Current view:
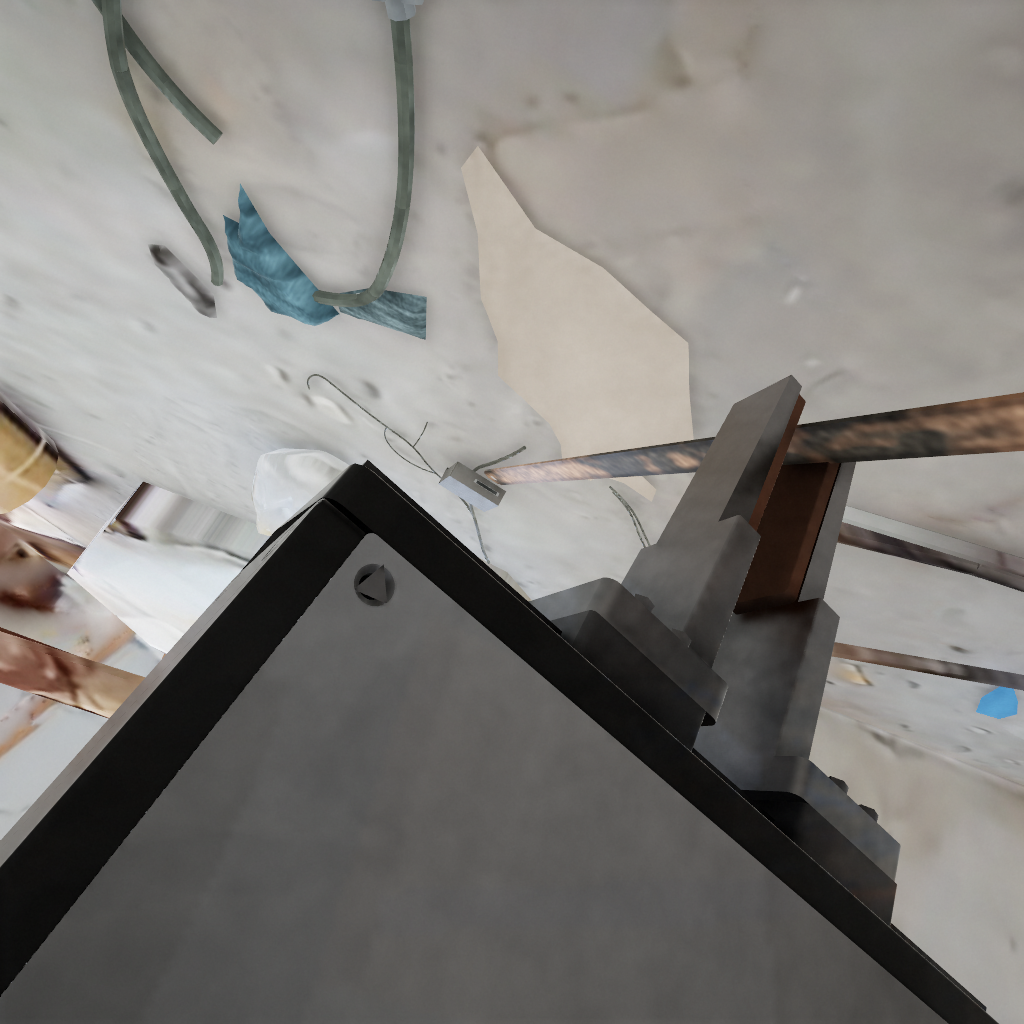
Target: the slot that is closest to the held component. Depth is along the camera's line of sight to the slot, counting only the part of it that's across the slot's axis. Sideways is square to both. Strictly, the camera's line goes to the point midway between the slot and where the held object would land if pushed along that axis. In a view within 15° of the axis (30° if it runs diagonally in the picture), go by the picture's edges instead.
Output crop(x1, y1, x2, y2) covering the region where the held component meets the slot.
crop(460, 440, 560, 540)
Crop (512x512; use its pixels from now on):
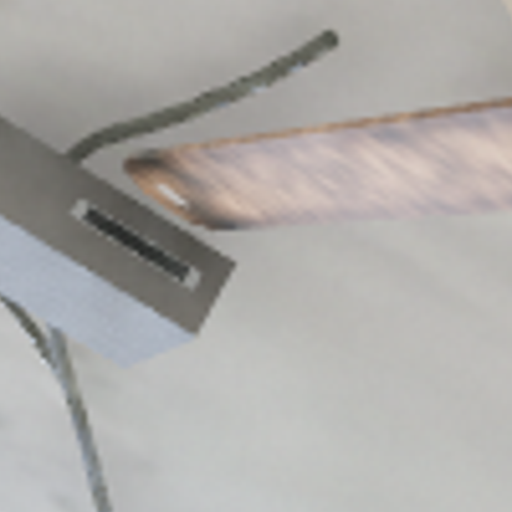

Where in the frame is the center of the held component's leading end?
(154, 193)

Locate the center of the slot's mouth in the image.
(136, 244)

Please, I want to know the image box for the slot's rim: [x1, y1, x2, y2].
[82, 205, 190, 282]

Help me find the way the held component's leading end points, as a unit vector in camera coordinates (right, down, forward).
[-0.31, -0.02, 0.95]

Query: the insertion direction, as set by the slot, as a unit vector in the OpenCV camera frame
[-0.31, 0.11, 0.95]

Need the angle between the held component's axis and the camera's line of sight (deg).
17°

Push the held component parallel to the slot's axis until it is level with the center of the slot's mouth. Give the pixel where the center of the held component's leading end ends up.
(147, 197)

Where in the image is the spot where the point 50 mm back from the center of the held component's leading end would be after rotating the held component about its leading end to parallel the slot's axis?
(306, 107)

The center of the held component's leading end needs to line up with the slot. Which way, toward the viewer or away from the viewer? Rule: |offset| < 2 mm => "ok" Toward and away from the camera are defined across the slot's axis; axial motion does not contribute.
Toward

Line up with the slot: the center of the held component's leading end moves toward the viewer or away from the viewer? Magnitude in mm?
Toward, 3.5 mm

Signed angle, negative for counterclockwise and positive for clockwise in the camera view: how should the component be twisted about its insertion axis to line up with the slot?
-6°

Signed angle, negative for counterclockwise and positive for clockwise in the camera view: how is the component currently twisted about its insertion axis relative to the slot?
6°

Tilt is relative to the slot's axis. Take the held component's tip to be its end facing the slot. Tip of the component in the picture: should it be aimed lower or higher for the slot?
lower

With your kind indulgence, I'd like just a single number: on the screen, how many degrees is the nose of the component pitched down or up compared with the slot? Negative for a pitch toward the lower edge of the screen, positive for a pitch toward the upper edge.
+7°
